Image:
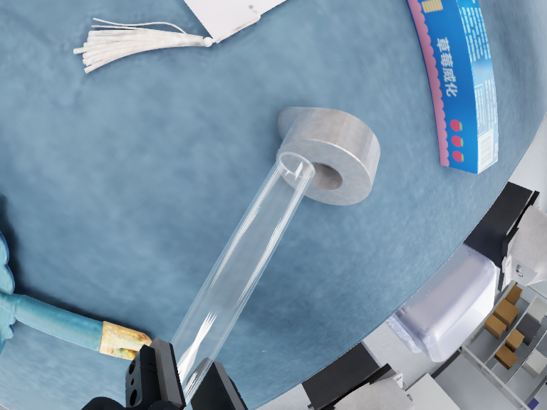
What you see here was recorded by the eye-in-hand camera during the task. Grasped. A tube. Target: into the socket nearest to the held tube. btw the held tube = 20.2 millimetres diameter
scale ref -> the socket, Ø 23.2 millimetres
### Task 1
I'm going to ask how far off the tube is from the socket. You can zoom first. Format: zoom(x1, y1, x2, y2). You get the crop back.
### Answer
zoom(180, 80, 400, 300)
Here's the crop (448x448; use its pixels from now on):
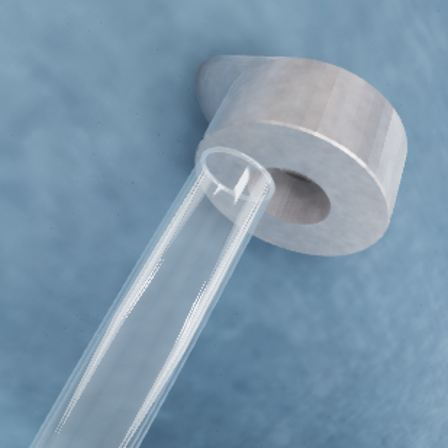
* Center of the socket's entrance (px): (288, 197)
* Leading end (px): (238, 173)
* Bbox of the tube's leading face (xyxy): [201, 145, 275, 198]
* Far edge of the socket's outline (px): (277, 218)
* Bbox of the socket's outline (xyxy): [247, 167, 330, 224]
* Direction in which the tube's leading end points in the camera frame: [0.46, -0.82, 0.33]
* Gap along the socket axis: 5.0 mm
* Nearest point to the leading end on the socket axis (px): (282, 212)
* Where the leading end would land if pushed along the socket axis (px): (245, 158)
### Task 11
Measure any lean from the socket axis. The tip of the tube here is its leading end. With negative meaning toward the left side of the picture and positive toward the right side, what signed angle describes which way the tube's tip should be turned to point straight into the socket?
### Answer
-3°
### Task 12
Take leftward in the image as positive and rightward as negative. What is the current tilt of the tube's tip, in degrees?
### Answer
-3°
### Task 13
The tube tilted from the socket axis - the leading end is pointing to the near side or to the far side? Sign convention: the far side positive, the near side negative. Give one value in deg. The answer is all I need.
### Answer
-5
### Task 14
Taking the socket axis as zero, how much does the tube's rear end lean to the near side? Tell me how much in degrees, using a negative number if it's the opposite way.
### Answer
-5
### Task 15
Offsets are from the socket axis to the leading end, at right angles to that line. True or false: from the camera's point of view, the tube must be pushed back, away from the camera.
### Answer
True
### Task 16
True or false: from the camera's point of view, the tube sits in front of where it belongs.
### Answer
True
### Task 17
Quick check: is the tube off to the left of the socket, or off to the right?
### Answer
It's off to the left.
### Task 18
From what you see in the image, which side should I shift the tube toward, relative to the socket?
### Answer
The right
